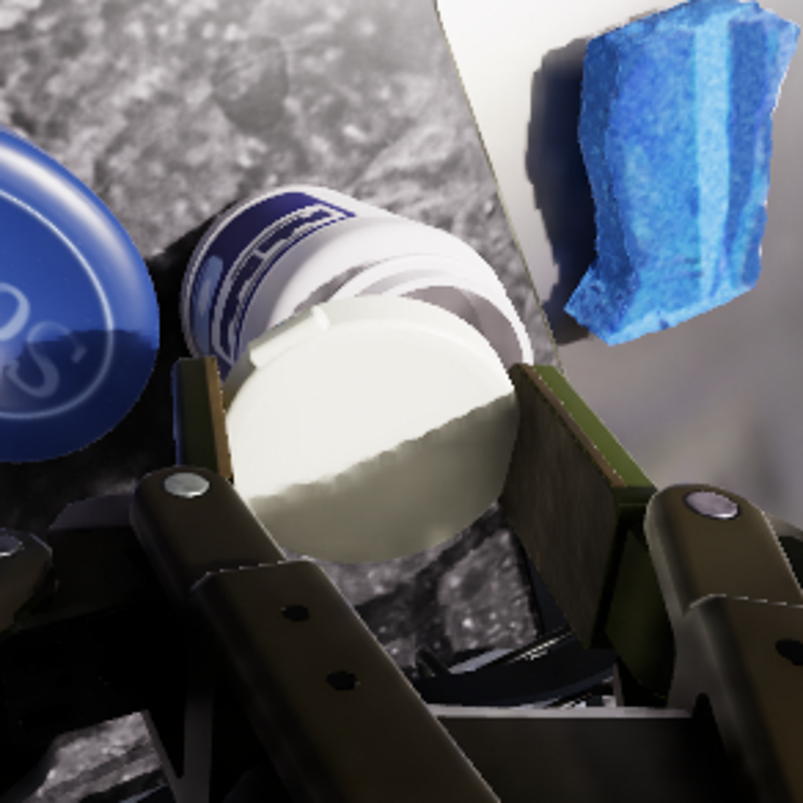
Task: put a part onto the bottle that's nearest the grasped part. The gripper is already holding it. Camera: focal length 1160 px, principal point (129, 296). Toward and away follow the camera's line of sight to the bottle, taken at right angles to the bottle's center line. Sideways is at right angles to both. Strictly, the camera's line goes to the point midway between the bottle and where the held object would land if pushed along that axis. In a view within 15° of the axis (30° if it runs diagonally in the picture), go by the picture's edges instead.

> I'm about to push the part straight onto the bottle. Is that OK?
Not yet. Tilt the part's tail end 22° up in the image, pivoting on its leading end. Move the part 10.0 mm up in the image and 13.9 mm farther from the camera. Then push it straight on.
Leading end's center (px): (360, 420)
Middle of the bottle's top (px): (429, 389)
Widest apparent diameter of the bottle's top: 233 px
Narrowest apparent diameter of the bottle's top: 199 px
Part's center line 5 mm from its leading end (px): (365, 441)
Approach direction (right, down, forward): [-0.24, -0.23, 0.94]
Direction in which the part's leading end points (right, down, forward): [0.01, -0.51, 0.86]
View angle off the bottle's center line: 34°
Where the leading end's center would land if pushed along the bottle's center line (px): (329, 396)
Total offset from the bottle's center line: 17.1 mm
